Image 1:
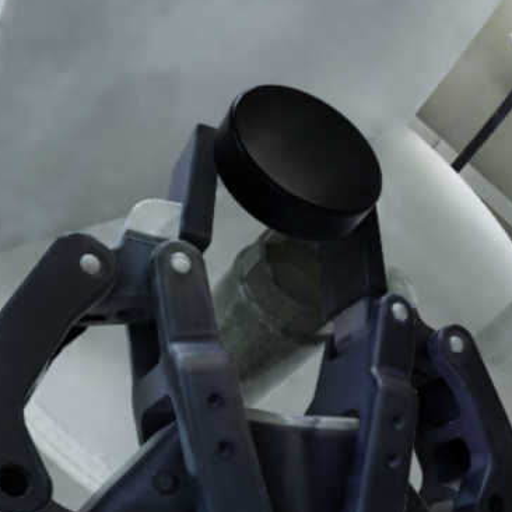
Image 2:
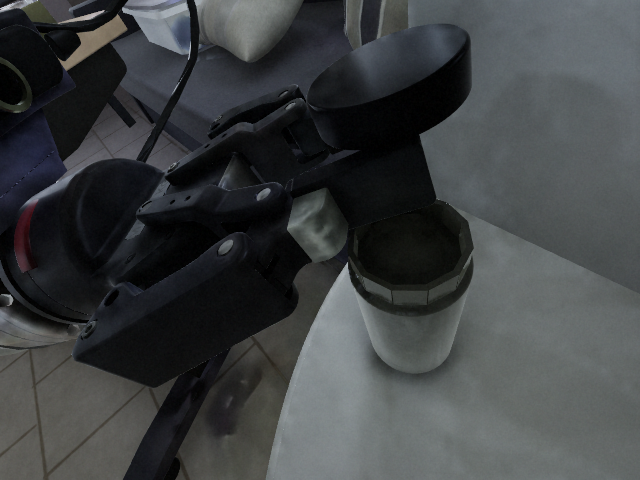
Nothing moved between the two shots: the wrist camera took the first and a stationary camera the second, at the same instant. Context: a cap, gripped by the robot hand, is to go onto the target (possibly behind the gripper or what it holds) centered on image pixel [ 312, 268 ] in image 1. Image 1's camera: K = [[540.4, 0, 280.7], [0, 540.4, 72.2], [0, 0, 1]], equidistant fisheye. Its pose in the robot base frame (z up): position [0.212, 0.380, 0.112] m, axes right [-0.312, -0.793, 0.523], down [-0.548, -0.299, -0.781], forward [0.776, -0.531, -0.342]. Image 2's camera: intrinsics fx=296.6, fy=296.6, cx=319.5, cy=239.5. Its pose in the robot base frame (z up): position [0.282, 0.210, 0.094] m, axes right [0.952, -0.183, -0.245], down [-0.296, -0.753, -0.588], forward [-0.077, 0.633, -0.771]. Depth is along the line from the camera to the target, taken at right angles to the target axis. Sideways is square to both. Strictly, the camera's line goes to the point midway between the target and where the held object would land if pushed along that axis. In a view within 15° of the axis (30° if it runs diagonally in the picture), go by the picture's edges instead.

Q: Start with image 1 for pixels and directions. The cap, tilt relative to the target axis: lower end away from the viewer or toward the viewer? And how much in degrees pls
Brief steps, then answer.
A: If it were straight, the cap would be seen about 62° from end-on
It's seen about 52° from end-on
Its tail end leans 62 - 52 = 10° toward the viewer, so its lower end points away from the viewer
Final answer: away, 10 degrees
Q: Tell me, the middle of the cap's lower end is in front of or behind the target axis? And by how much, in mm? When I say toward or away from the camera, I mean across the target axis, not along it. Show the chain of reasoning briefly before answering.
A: Image 1: lower end at (289, 172), target at (312, 268)
Image 2: lower end at (388, 104), target at (405, 237)
Let g be the gap along the axis, d the offset away from image 1's camera, and s the offset to the right in image 1
s ≈ -23.0 mm
In image 1 it looks 15.0 mm out along the axis: 0.82 g + 0.56 d + 0.04 s = 15.0
In image 2 it looks -3.6 mm across the axis (right is positive): 0.88 d - 0.47 s = -3.6
Solving: g = 30.6 mm, d = -16.4 mm
Final answer: in front, 16.4 mm
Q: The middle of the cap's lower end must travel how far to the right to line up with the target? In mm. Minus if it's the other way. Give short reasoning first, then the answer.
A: Lower end at (289, 172), target at (312, 268)
Gap along the axis ≈ 30.7 mm
Pushed straight on, it lands at (234, 244)
Its miss has a component of 74.6 px to the left
Scale that way ≈ 3.25 px/mm
Offset = 74.6 / 3.25 = 23.0 mm
Final answer: 23.0
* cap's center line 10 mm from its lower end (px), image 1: (308, 148)
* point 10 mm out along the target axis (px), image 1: (330, 248)
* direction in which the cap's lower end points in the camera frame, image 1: [-0.46, 0.74, 0.49]
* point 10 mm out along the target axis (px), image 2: (405, 217)
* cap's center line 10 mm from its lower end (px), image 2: (380, 70)
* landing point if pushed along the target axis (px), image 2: (393, 179)
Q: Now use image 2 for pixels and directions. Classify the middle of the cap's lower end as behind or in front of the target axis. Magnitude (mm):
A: behind, 28.0 mm
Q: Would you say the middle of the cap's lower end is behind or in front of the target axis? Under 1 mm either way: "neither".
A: behind
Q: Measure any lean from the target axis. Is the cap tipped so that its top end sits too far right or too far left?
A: left
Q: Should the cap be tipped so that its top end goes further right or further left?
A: right
